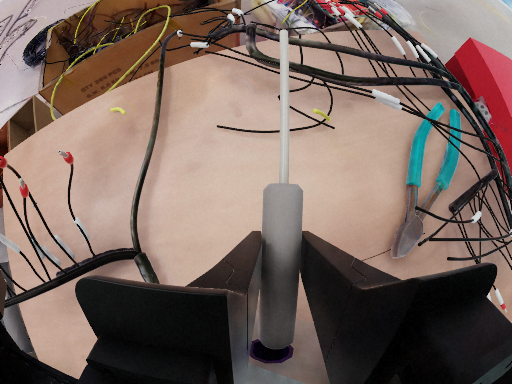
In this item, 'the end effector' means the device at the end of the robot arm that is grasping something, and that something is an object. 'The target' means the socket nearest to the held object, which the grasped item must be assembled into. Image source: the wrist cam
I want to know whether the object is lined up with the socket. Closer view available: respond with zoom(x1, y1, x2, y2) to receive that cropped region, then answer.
zoom(170, 204, 350, 384)
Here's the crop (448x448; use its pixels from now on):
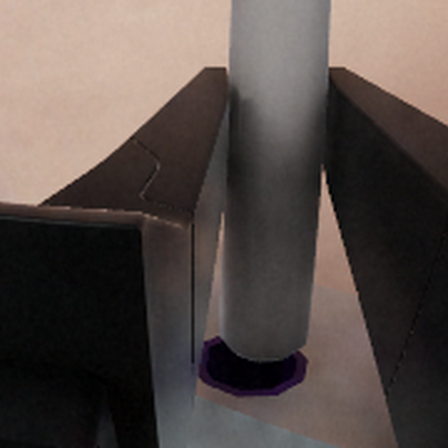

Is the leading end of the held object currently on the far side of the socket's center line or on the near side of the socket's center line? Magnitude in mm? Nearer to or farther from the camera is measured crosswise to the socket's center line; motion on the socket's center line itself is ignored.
Far side, 2.2 mm

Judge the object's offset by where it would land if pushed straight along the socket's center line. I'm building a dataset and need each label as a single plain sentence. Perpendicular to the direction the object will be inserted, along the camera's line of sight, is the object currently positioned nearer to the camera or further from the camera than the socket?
It is positioned further from the camera.

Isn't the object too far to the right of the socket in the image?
Yes

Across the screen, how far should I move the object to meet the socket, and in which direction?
2.1 mm to the left

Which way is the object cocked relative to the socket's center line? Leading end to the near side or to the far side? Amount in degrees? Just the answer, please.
Near side, 1°

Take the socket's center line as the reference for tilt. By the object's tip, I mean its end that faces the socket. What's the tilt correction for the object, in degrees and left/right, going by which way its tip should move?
2° left

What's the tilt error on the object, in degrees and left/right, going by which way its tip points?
2° right
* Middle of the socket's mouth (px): (249, 362)
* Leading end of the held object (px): (263, 343)
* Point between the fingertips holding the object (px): (263, 94)
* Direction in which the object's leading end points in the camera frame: [-0.03, 1.00, -0.02]
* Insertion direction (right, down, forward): [-0.06, 1.00, -0.01]
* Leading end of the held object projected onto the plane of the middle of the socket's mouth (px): (261, 356)
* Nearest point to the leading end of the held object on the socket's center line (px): (251, 349)
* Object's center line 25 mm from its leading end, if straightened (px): (275, 229)
